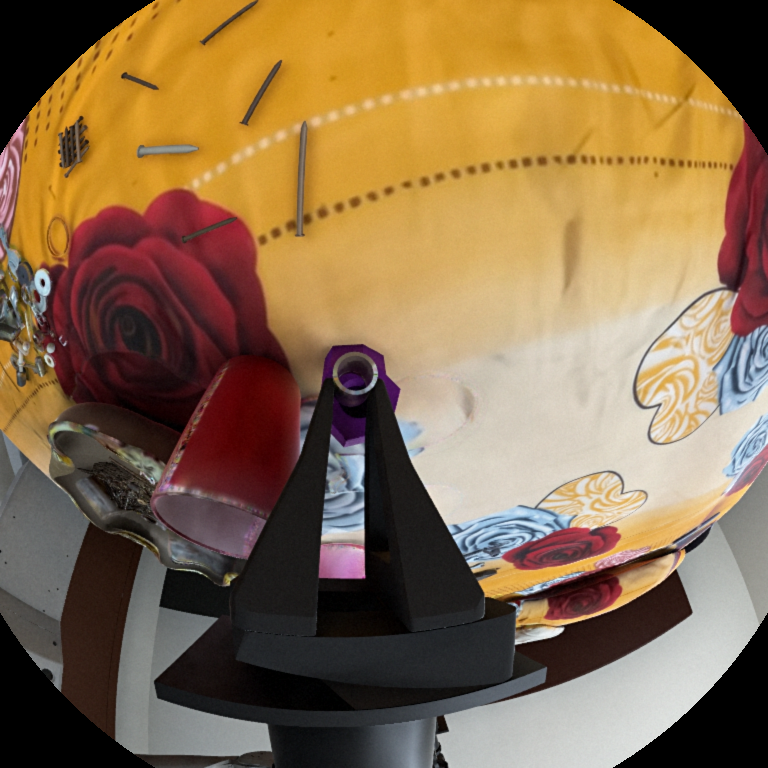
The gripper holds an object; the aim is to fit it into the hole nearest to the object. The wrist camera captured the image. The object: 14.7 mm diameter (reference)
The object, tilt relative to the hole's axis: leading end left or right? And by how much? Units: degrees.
Left, 1 degree
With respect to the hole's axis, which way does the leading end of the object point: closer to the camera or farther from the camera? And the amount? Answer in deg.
Farther, 3 degrees
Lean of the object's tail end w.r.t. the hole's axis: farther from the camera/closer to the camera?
Closer
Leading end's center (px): (350, 388)
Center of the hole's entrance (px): (359, 397)
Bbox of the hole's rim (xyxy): [338, 378, 379, 418]
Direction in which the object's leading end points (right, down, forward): [-0.18, 0.26, 0.95]
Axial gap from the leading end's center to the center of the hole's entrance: 10.5 mm
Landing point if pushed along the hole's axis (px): (349, 395)
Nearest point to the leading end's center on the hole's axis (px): (361, 390)
